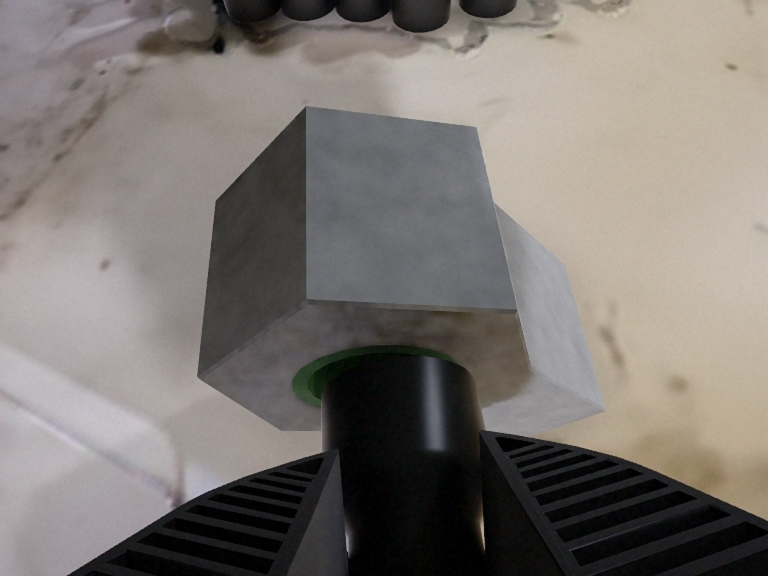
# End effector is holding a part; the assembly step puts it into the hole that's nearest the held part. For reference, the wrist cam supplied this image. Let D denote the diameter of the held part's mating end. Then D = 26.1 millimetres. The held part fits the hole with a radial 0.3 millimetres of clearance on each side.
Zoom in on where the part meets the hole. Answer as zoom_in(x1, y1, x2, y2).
zoom_in(240, 160, 650, 570)
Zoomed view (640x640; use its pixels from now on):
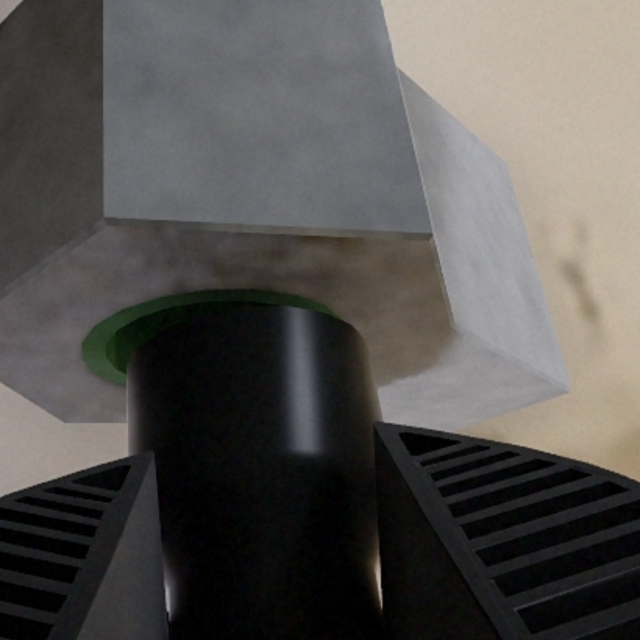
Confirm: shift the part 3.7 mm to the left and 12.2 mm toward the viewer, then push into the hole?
No. That move goes the wrong way. Swing the part's back end 6.5 degrees away from the viewer, pivoting on its leading end. Shift the part 3.7 mm to the left and 12.2 mm away from the viewer. Then slide it straight in.
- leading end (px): (248, 370)
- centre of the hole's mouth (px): (214, 348)
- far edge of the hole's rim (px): (219, 386)
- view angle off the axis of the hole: 67.5 degrees
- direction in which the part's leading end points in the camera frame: [-0.08, -0.78, 0.62]
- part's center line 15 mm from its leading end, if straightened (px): (261, 514)
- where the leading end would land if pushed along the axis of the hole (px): (242, 303)
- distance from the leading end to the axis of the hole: 12.8 mm
